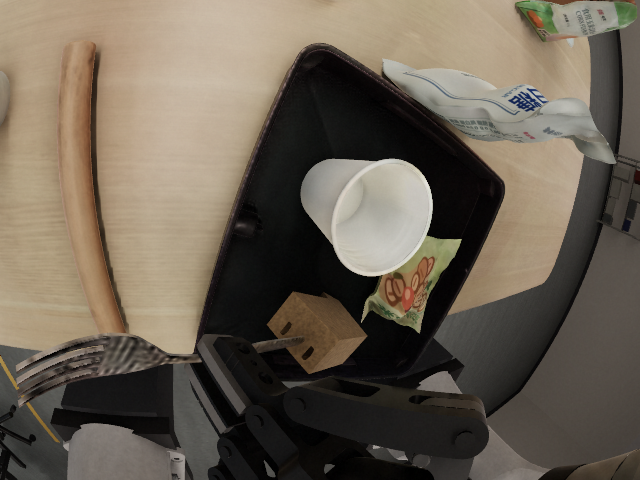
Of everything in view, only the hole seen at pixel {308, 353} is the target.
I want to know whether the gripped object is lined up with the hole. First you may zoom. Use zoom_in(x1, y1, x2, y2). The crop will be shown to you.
zoom_in(250, 280, 350, 380)
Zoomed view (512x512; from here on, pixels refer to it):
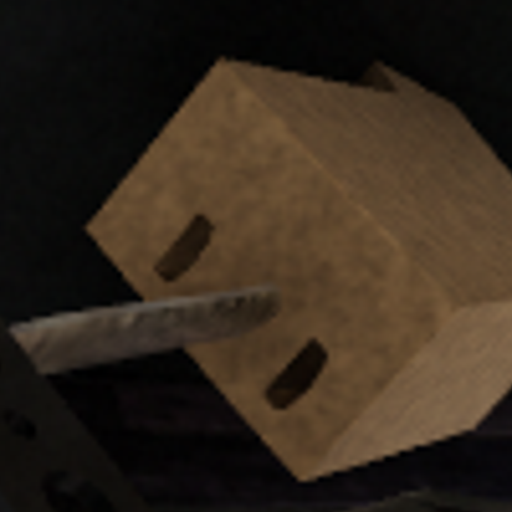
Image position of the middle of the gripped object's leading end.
(272, 309)
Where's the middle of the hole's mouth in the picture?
(297, 377)
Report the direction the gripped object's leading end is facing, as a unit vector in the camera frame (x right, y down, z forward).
[0.41, 0.22, 0.88]
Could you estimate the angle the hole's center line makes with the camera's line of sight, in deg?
30
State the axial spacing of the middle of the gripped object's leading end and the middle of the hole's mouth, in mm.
1
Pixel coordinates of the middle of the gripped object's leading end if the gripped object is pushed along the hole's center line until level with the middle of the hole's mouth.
(276, 309)
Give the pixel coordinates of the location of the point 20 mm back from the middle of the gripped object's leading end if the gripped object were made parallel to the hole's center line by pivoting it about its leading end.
(192, 315)
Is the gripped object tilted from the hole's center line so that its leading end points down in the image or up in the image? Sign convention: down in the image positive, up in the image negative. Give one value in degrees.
-3
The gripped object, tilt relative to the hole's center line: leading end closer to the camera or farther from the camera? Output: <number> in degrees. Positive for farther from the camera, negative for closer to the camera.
2
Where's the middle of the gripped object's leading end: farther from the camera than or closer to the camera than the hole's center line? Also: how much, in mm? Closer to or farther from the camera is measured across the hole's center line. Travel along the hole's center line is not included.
2 mm farther
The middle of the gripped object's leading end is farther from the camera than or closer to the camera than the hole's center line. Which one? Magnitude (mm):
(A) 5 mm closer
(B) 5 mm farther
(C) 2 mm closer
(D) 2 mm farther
D
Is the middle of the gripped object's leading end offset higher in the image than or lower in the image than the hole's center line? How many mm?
10 mm higher
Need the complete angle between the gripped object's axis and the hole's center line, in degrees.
4
